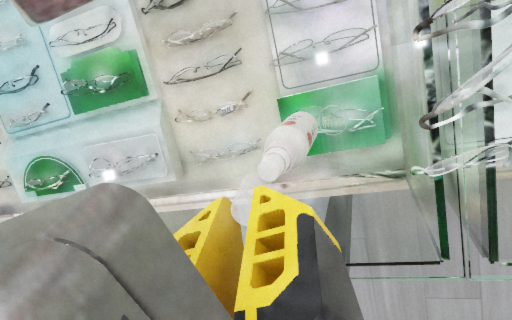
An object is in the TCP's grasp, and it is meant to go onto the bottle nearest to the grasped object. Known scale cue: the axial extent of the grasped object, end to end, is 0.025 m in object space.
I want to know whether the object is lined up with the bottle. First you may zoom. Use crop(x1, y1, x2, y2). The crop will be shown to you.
crop(200, 130, 300, 230)
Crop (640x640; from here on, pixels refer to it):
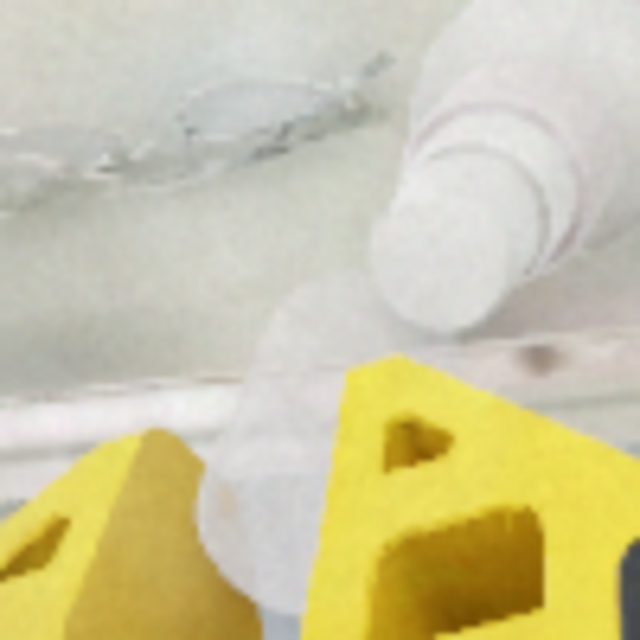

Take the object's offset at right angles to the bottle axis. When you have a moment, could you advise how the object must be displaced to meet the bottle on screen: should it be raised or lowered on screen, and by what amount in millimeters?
Raised, 5.9 mm

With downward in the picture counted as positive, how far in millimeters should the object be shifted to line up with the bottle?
-5.9 mm

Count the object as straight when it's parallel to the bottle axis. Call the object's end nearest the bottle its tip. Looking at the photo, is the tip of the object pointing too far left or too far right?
It's pointing too far left.

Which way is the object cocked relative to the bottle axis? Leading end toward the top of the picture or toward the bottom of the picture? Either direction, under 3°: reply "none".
Up

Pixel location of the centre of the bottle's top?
(437, 265)

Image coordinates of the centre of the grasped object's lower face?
(362, 360)

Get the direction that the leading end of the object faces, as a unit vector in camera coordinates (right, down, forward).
[0.18, -0.42, 0.89]

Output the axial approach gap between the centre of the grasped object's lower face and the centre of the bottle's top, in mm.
8.0

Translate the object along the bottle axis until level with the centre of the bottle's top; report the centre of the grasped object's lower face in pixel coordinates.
(389, 325)

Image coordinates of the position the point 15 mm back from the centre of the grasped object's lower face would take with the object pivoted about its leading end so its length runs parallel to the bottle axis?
(305, 435)

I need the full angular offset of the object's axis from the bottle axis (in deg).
9.6
